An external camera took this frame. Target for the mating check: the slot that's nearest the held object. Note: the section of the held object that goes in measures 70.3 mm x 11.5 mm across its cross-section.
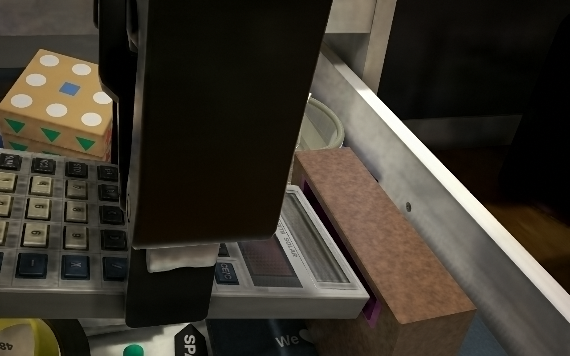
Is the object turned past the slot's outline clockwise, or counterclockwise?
counterclockwise

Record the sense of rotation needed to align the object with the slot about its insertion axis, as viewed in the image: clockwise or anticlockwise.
clockwise

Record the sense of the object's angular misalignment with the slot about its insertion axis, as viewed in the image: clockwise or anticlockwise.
anticlockwise

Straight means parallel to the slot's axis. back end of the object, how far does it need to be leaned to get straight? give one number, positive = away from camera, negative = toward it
+10°

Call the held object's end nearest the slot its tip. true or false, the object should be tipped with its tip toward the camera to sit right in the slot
true

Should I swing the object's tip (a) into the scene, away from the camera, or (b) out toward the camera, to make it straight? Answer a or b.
b

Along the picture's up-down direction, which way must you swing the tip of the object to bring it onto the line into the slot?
Upward

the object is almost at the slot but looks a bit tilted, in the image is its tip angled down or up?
its tip is angled down.

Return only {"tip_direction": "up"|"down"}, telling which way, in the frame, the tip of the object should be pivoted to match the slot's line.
{"tip_direction": "up"}
